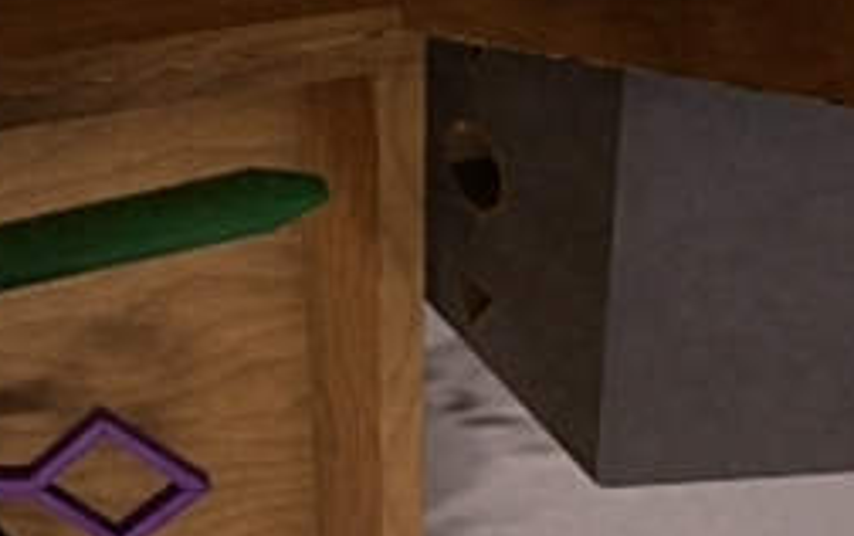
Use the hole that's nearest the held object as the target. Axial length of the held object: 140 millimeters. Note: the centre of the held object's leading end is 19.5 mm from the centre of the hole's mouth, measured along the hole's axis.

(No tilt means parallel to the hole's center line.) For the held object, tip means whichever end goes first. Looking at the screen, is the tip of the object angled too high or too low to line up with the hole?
Too high
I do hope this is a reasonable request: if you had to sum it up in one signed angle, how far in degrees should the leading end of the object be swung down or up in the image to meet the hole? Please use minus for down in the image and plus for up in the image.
-5°
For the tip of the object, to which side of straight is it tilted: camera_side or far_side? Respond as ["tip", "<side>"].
["tip", "far_side"]
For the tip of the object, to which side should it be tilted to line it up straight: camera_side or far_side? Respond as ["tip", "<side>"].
["tip", "camera_side"]
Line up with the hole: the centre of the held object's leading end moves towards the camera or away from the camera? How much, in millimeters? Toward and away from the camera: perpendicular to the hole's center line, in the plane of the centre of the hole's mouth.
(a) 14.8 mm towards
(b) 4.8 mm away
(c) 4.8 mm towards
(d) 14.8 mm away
b
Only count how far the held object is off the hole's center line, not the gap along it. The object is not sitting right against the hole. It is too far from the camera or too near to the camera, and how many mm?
Too near to the camera, by 4.8 mm.
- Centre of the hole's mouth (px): (472, 166)
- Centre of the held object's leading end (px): (322, 187)
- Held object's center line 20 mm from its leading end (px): (168, 221)
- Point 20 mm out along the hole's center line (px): (305, 190)
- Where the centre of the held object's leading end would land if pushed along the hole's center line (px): (492, 163)
